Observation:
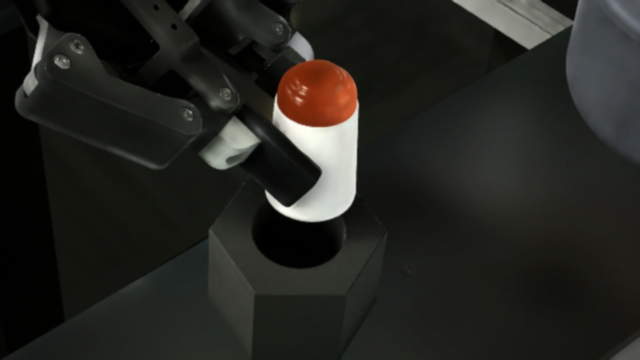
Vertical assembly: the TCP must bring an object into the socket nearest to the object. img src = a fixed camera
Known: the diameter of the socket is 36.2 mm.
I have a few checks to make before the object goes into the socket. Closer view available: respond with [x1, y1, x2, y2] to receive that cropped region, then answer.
[90, 20, 430, 360]
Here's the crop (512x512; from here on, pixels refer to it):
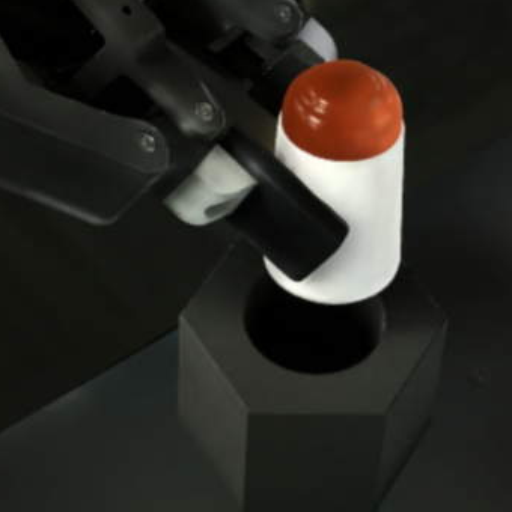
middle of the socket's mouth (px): (314, 316)
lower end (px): (330, 262)
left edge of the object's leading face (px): (265, 257)
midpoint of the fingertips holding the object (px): (355, 209)
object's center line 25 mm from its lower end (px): (336, 188)
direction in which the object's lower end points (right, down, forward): [-0.06, 0.73, 0.68]
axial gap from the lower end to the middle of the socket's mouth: 11 mm
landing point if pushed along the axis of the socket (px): (328, 288)
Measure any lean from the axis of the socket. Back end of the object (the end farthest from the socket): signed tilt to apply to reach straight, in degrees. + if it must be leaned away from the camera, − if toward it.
-8°
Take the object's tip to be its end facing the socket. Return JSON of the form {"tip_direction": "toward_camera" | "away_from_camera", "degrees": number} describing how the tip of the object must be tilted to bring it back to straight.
{"tip_direction": "away_from_camera", "degrees": 8}
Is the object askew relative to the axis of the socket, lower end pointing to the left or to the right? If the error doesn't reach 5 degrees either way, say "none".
none
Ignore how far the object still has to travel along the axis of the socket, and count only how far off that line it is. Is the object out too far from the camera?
Yes
